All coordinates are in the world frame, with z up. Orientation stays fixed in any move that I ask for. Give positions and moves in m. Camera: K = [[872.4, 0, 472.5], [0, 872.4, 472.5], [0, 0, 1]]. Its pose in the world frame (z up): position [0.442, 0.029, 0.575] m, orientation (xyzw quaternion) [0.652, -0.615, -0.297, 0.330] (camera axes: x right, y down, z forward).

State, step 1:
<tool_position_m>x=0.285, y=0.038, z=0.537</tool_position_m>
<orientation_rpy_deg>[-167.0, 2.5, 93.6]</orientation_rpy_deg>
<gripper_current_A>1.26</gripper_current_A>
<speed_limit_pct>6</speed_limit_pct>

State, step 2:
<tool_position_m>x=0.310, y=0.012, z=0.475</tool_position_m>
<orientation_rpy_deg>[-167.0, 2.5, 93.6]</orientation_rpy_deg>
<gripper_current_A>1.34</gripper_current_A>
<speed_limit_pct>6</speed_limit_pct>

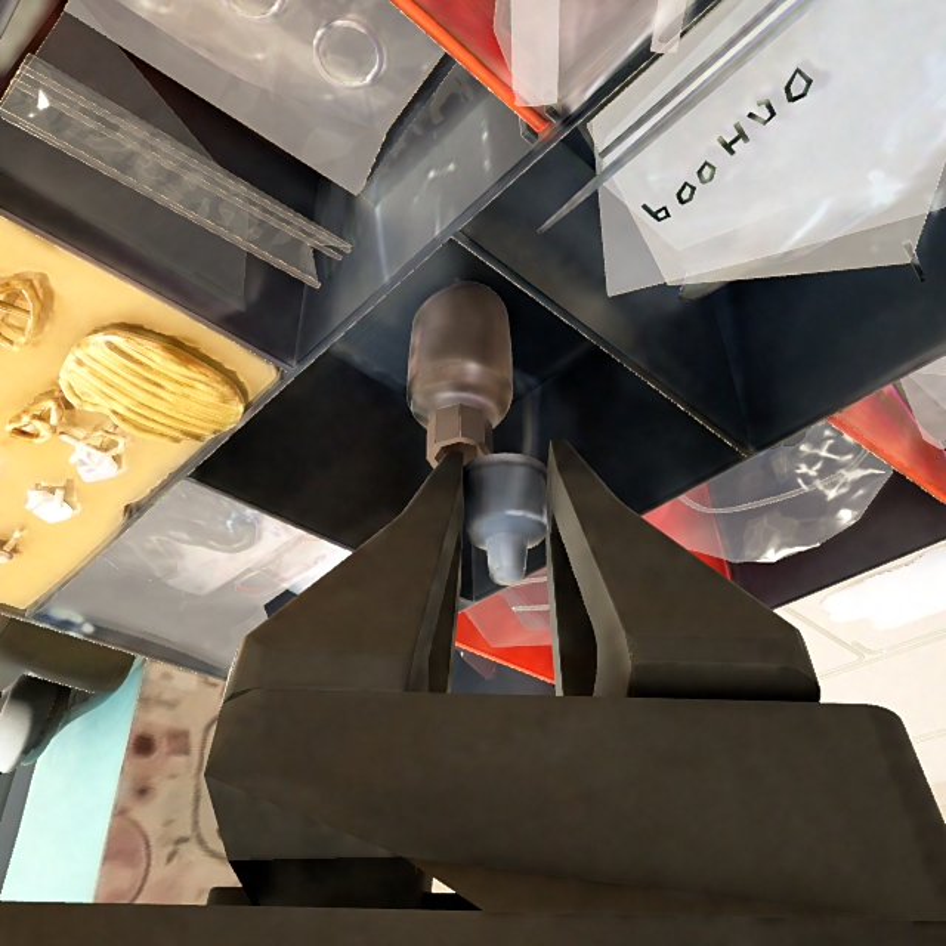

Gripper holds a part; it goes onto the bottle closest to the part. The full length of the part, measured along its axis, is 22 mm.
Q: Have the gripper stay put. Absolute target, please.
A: x=0.310, y=0.012, z=0.475
